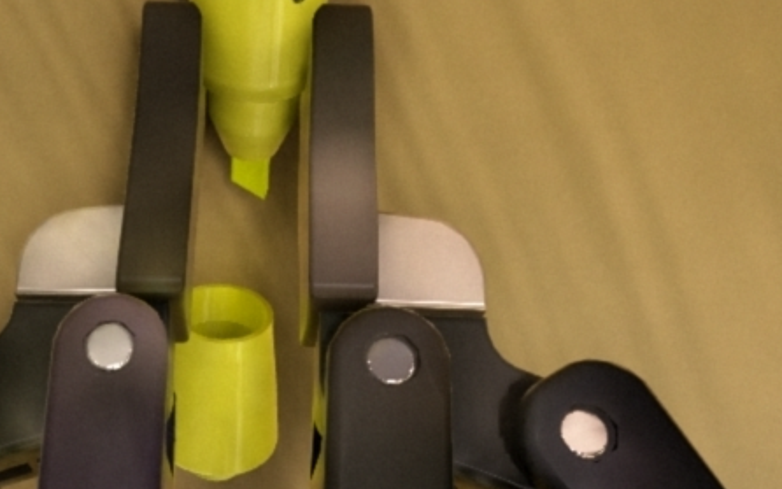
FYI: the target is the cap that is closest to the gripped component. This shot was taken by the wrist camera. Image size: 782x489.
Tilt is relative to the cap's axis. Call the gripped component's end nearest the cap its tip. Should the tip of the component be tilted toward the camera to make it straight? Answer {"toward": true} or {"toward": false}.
{"toward": true}

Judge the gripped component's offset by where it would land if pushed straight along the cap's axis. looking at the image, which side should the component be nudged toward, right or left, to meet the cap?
left

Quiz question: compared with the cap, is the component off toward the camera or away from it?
Away from it

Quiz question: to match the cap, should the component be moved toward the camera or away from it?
Toward it
